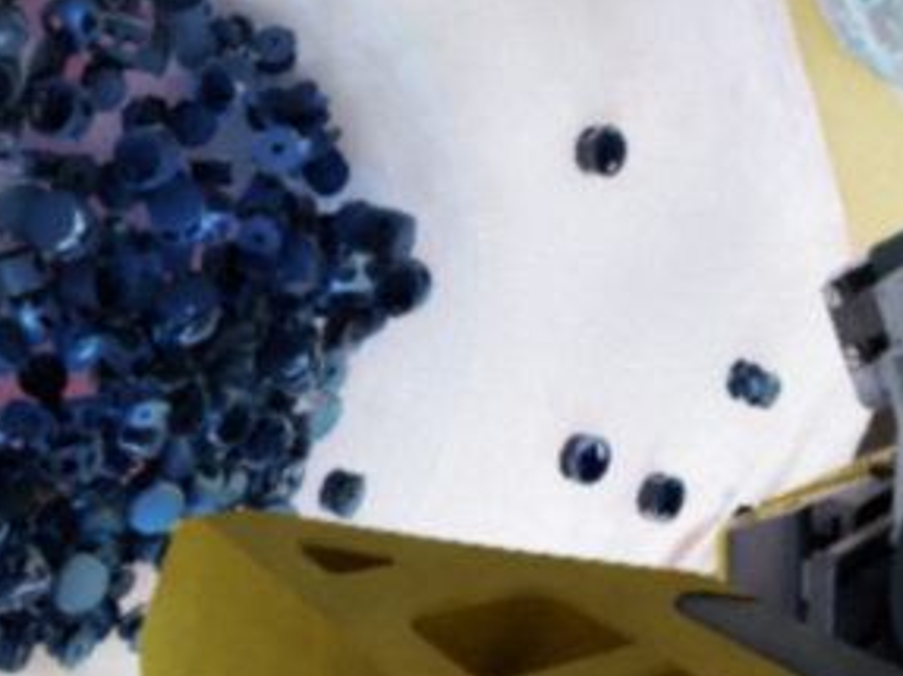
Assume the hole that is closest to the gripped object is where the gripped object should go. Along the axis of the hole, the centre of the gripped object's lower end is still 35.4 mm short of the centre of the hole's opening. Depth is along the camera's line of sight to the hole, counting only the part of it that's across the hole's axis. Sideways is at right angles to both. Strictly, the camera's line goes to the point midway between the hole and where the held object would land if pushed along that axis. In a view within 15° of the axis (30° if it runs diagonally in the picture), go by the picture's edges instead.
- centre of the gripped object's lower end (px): [740, 525]
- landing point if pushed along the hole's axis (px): [670, 505]
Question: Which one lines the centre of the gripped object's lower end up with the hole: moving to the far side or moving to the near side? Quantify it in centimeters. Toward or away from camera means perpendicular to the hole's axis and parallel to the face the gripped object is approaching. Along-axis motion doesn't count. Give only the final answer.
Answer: 0.09 cm to the near side
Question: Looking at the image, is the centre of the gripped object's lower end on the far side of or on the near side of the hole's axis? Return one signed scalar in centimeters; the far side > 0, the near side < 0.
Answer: 0.09
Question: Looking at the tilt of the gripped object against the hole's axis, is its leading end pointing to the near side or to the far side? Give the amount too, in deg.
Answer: Hard to tell from this view: probably between 18° to the near side and 11° to the far side. I'd look again from closer, or from another side.
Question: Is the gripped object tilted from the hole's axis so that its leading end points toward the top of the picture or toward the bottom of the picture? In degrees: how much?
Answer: Can't tell exactly from this view: probably between 9° up and 19° down. I'd look again from closer, or from another side.
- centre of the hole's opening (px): [670, 500]
